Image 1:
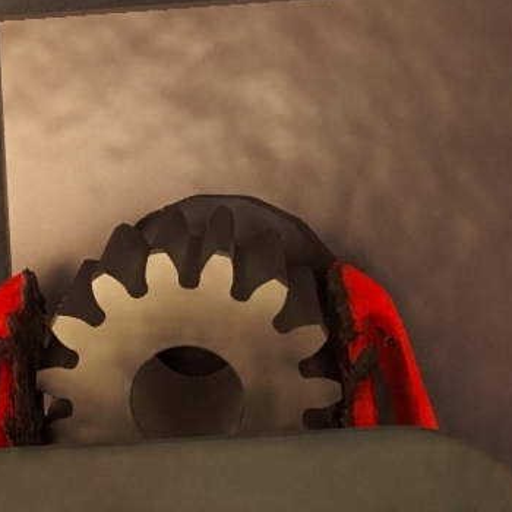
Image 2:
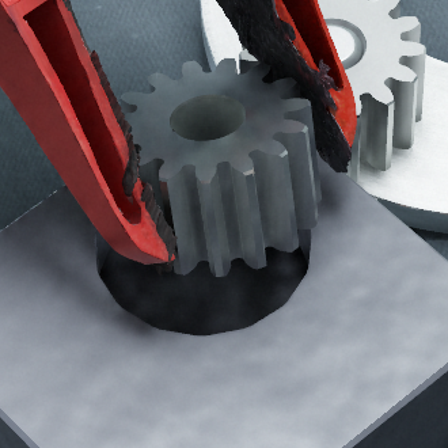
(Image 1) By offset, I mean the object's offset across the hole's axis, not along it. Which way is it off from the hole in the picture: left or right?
Left

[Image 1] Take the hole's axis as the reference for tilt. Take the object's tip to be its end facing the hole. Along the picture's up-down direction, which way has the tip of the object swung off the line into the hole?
Upward

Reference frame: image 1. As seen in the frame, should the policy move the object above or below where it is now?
Below

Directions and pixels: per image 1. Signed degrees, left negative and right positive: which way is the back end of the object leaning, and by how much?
-5.1°
